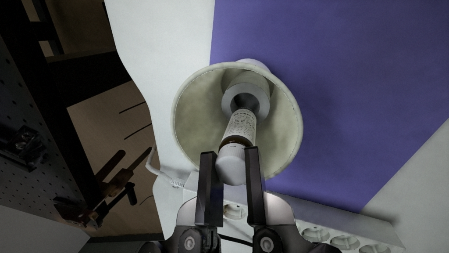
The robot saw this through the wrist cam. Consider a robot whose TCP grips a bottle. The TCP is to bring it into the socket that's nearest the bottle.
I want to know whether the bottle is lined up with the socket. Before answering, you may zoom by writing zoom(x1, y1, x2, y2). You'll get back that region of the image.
zoom(180, 60, 330, 210)
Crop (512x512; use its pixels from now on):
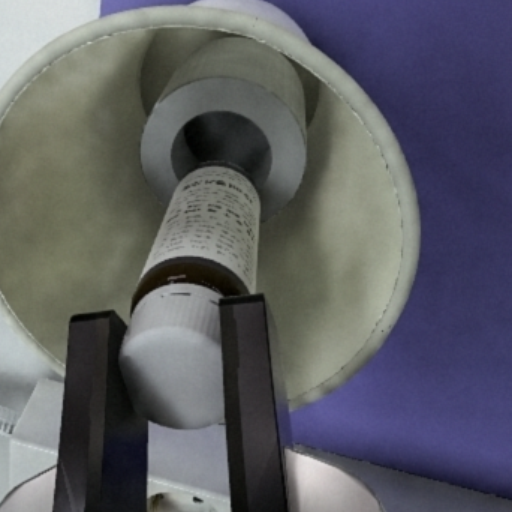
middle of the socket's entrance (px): [220, 159]
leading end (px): [217, 199]
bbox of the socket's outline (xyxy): [170, 110, 271, 204]
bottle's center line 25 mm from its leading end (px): [208, 237]
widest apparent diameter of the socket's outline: 101 px
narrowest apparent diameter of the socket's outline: 93 px
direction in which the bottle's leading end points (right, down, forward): [0.19, -0.42, 0.89]
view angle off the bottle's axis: 23°
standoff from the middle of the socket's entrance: 3.2 mm
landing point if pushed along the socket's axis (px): [218, 194]
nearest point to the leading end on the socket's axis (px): [219, 164]
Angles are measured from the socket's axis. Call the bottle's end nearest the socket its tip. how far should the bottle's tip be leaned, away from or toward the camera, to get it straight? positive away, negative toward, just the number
-5°
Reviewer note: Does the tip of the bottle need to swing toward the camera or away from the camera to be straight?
The tip needs to swing 5° toward the camera.
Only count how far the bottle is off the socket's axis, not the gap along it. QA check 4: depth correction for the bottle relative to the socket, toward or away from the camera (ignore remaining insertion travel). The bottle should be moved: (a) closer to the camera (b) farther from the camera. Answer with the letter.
a
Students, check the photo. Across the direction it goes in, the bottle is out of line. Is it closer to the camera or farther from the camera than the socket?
Farther
